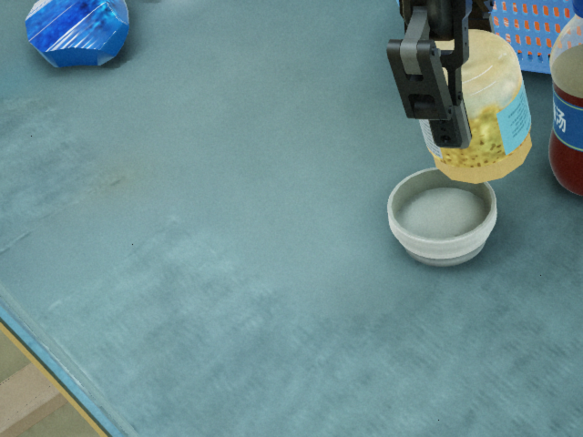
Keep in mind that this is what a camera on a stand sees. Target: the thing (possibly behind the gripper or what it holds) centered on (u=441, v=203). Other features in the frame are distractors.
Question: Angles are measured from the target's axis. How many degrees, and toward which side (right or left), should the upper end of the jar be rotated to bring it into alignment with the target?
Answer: 8° to the right
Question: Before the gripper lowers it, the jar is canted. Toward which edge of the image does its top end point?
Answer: Left
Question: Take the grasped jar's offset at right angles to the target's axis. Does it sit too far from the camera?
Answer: Yes.
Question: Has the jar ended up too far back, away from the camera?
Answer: Yes
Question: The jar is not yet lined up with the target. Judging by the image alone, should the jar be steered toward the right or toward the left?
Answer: Toward the left
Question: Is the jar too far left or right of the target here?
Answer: right
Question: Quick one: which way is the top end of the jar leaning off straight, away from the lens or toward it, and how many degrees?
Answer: Toward the lens, 2°
